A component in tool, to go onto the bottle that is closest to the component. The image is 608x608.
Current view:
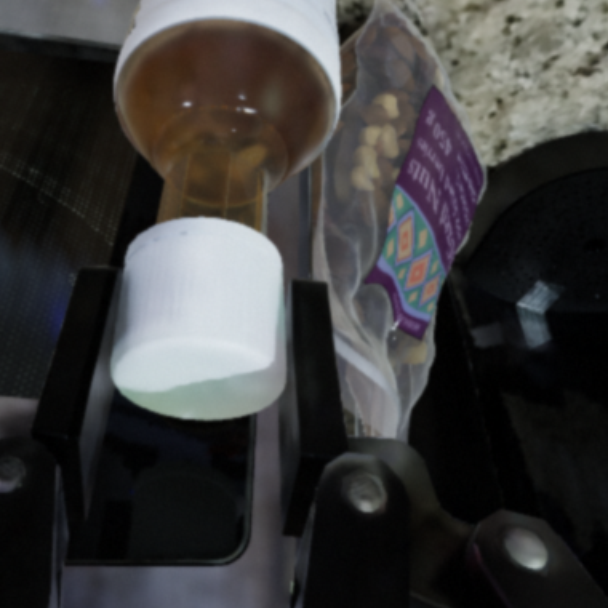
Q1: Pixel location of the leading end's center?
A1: (203, 265)
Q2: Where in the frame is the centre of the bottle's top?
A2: (209, 253)
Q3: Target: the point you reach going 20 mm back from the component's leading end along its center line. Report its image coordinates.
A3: (194, 361)
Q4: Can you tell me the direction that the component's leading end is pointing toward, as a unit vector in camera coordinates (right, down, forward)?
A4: [0.05, -0.75, 0.66]
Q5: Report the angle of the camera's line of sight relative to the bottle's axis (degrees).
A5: 50°
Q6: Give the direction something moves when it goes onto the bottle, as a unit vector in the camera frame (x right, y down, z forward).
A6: [0.07, -0.69, 0.72]
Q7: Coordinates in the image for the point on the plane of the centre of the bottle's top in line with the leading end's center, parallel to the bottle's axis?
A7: (211, 204)
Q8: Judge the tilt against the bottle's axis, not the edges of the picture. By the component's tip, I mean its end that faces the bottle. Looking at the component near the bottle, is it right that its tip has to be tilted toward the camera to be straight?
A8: No
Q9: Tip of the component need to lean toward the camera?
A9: No
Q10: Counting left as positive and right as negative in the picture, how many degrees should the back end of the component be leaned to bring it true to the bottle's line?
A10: 2°
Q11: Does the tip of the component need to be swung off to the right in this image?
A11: Yes.
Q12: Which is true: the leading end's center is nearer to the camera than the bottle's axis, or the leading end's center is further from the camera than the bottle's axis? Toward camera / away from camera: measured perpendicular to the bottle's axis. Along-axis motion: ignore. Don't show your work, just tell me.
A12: nearer
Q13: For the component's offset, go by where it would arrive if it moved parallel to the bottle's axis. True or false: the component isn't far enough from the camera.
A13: True
